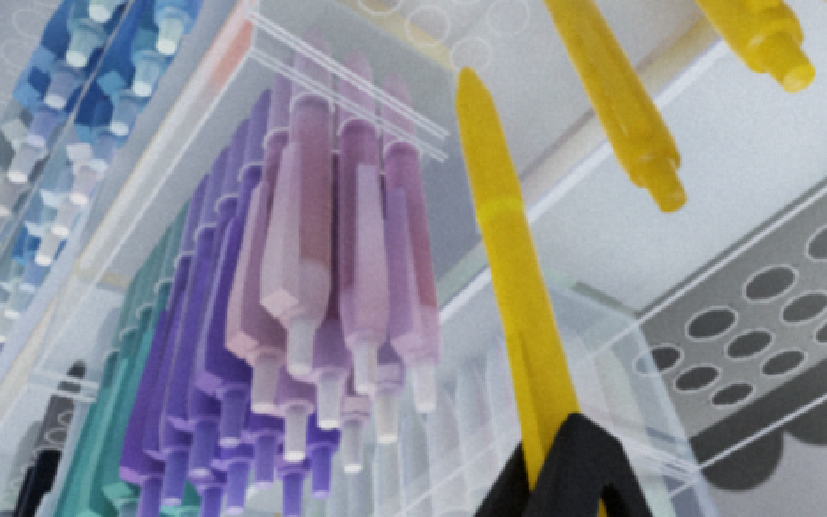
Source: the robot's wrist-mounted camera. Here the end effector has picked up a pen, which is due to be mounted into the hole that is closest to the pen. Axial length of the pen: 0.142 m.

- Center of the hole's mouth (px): [470, 56]
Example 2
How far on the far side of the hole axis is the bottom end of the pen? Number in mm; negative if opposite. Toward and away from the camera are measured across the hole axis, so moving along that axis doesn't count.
-3
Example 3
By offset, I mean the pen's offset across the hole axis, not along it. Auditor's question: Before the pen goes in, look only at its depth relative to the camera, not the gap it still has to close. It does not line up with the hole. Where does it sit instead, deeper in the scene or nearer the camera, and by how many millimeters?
Nearer the camera, 3 mm
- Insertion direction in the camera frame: [-0.17, -0.71, 0.68]
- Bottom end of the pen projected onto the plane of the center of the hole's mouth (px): [461, 50]
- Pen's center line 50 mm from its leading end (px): [500, 208]
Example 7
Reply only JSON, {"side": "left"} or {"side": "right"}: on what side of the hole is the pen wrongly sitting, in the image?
{"side": "left"}
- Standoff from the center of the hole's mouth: 10 mm
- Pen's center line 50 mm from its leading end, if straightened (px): [492, 185]
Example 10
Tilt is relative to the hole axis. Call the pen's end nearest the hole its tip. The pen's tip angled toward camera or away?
toward
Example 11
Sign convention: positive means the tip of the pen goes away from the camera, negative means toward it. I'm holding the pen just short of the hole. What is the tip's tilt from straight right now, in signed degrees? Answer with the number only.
-10.3
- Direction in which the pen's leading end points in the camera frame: [-0.21, -0.82, 0.54]
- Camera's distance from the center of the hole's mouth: 21.6 cm
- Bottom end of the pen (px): [465, 69]
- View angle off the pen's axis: 43.6 degrees
